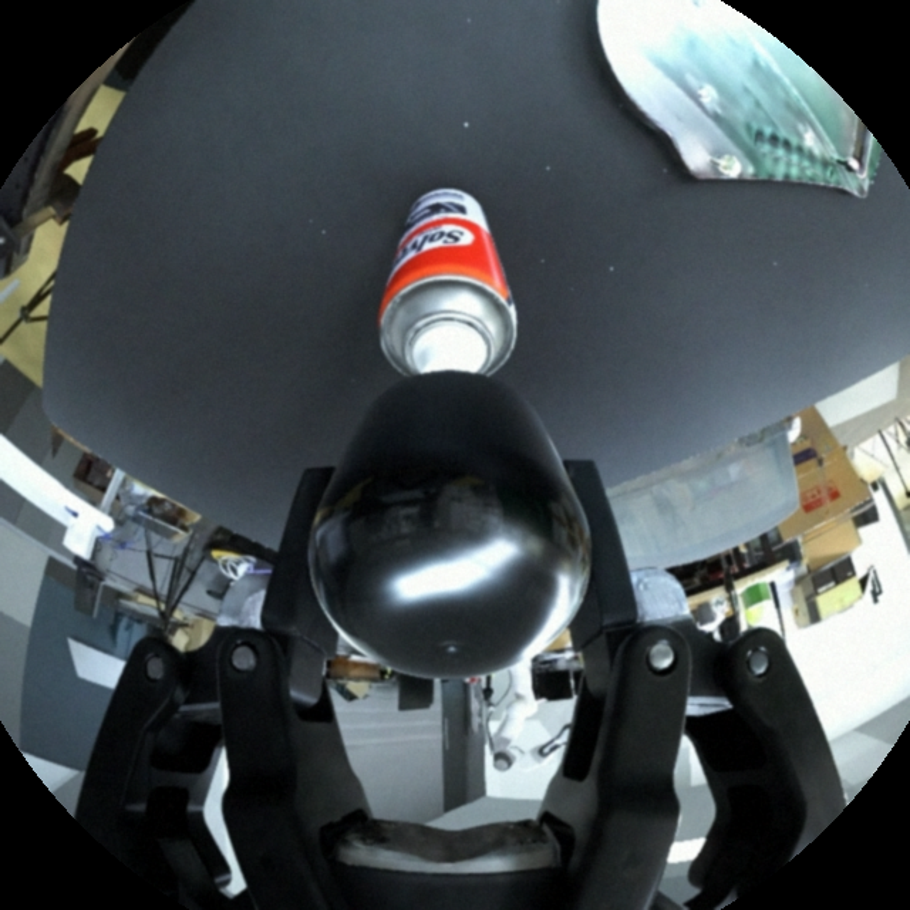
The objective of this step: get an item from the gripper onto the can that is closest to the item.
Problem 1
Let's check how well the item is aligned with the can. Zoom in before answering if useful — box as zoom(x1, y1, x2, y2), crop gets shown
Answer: zoom(230, 210, 650, 630)
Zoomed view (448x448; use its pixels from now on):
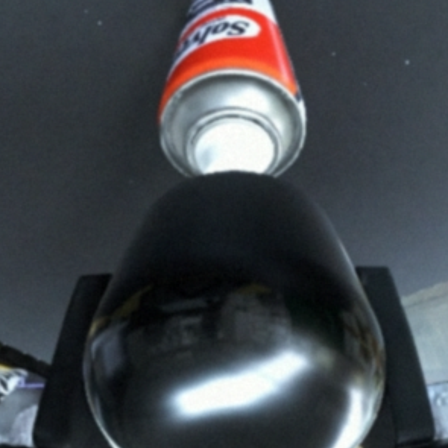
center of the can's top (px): (232, 180)
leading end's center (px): (234, 275)
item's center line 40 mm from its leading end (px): (235, 402)
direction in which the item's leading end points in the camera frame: [-0.01, -0.48, 0.88]
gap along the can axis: 34 mm
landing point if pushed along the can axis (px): (233, 182)
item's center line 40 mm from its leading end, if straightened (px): (237, 441)
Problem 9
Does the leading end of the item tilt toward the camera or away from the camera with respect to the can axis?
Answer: away
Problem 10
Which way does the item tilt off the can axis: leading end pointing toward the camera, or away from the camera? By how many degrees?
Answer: away, 24.8 degrees
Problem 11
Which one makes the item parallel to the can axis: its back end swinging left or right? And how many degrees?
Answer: right, 0.5 degrees
